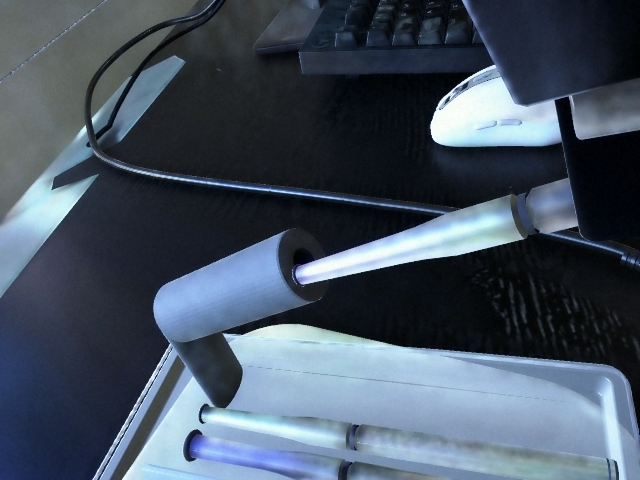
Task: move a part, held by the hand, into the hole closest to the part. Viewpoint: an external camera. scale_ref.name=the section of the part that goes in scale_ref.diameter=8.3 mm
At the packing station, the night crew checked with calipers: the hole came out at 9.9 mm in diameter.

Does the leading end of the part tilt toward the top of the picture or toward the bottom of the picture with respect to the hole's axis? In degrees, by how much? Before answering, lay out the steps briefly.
Leading end at (299, 275)
50 mm back along its center line: (477, 227)
If it were straight, that would be at (470, 213)
The difference has a component of 16.4 px toward the bottom of the picture
At about 4.73 px/mm, that's 16.4 / 4.73 = 3.5 mm
Its tail end leans asin(3.5 / 50) = 4° that way, so its leading end points toward the top of the picture
Answer: up, 4 degrees

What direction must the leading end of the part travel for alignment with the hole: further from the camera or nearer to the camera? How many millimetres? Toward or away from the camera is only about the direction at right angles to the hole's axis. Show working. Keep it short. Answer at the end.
Leading end at (299, 275), hole at (305, 264)
Gap along the axis ≈ 4.0 mm
Pushed straight in, it lands at (288, 279)
Its miss has a component of 20.9 px nearer to the camera
Scale that way ≈ 2.29 px/mm
Offset = 20.9 / 2.29 = 9.1 mm
Answer: further, 9.1 mm

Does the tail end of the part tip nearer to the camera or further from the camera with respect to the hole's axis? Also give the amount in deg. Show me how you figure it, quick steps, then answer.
If it were straight, the part would be seen about 50° from end-on
It's seen about 52° from end-on
Its tail end leans 52 - 50 = 2° further from the camera, so its leading end points nearer to the camera
Answer: further, 2 degrees
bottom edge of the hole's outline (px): (311, 280)
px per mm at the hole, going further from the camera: 2.2
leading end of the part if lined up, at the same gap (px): (315, 260)
